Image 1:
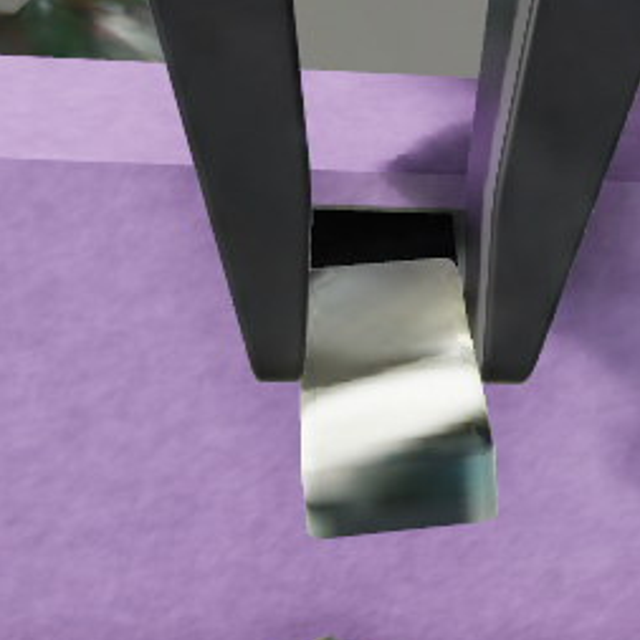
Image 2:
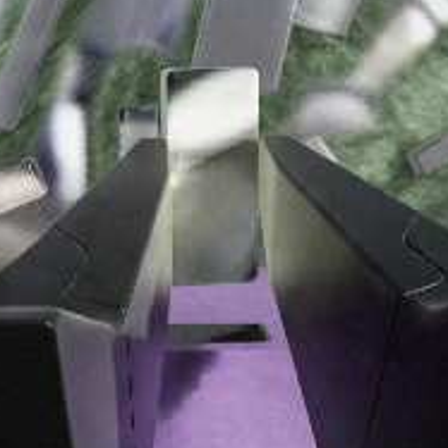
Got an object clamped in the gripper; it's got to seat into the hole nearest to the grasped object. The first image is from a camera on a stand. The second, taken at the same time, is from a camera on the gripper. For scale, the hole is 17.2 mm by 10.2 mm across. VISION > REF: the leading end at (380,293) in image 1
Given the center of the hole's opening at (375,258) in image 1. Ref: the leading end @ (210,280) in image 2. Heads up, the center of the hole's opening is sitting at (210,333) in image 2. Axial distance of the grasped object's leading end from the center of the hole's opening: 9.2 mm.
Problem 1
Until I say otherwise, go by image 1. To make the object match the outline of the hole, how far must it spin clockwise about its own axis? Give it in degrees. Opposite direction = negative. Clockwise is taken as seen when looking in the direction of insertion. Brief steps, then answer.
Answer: Across its leading end, its midline runs from (301,300) to (457,286)
Matched to the hole, that would run from (301,292) to (457,294)
So it's rolled about 6° counterclockwise
=> 6
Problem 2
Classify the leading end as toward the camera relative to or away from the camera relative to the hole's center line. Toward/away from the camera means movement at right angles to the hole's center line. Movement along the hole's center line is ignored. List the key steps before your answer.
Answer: Image 1: leading end at (380,293), hole at (375,258)
Image 2: leading end at (210,280), hole at (210,333)
Let g be the gap along the axis, d the offset away from image 1's camera, and s the offset to the right in image 1
s ≈ 0.3 mm
In image 1 it looks 3.2 mm out along the axis: 0.48 g + 0.87 d = 3.2
In image 2 it looks 8.4 mm out along the axis: 0.96 g + 0.29 d - 0.05 s = 8.4
Solving: g = 9.2 mm, d = -1.4 mm
=> toward
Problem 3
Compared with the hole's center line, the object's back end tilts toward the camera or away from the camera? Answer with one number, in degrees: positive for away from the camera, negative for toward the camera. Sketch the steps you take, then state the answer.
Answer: Leading end at (380,293)
30 mm back along its center line: (399,467)
If it were straight, that would be at (385,495)
The difference has a component of 25.9 px toward the camera
At about 10.95 px/mm, that's 25.9 / 10.95 = 2.4 mm
Its back end leans asin(2.4 / 30) = 5° that way, so its leading end points away from the camera
=> -5
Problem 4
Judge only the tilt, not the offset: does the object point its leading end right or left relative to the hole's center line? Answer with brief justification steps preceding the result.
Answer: Leading end at (380,293)
30 mm back along its center line: (399,467)
If it were straight, that would be at (385,495)
The difference has a component of 14.0 px right
At about 13.56 px/mm, that's 14.0 / 13.56 = 1.0 mm
Its back end leans asin(1.0 / 30) = 2° that way, so its leading end points left
=> left
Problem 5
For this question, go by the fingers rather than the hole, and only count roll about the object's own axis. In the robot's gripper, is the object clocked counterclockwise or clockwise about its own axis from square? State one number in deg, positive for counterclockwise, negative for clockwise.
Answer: 7
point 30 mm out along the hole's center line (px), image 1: (379,440)
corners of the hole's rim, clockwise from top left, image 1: (284,207), (469,214), (462,306), (282,302)
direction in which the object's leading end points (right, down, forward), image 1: [-0.17, -0.39, 0.91]
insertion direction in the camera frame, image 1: [-0.14, -0.46, 0.88]
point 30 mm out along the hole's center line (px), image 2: (214,148)
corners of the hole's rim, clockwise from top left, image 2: (155,324), (258,323), (268,341), (157,342)
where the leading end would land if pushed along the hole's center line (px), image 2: (209,335)
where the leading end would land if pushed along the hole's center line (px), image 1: (378,244)
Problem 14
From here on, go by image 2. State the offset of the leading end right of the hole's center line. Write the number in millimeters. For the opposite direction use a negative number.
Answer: -0.1
